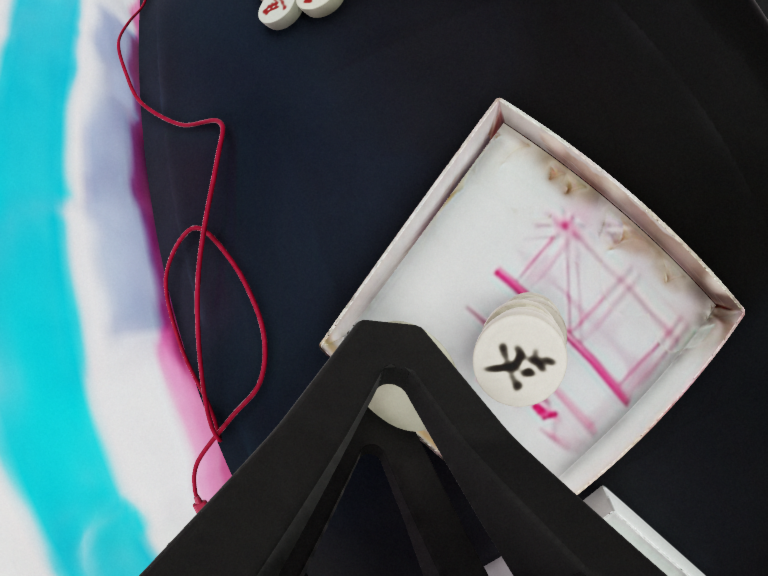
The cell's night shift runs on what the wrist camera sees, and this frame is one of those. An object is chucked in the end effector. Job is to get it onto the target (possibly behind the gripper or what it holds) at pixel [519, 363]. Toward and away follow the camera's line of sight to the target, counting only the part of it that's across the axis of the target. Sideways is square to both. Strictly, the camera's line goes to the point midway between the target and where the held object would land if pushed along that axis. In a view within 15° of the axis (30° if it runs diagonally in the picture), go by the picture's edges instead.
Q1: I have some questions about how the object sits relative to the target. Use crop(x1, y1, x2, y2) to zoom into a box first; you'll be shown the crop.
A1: crop(180, 106, 650, 576)
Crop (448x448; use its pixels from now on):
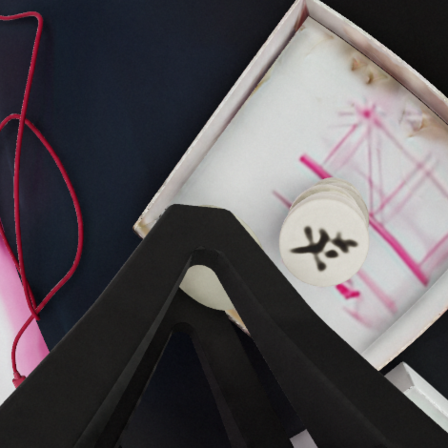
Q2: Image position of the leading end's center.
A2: [222, 247]
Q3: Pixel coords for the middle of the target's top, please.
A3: [324, 244]
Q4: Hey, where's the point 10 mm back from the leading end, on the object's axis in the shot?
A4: [200, 269]
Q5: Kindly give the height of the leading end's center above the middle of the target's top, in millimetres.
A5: 13.2
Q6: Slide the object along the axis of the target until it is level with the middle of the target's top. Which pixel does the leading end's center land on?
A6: [236, 234]
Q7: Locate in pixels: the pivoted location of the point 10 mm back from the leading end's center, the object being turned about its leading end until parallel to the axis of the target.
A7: [210, 259]
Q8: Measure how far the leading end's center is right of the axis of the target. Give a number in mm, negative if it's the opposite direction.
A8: -23.9
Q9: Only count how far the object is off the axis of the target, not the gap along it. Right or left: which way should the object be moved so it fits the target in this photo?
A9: right
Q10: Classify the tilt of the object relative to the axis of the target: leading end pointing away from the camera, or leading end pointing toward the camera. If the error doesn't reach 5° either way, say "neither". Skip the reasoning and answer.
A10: Toward
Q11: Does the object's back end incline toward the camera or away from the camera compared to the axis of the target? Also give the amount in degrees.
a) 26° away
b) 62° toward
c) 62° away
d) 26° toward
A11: a
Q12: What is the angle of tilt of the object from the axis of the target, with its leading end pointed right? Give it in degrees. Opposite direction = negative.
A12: 7
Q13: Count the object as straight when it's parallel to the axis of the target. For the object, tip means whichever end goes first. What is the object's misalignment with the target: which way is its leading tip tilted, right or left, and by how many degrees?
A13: Right, 7 degrees
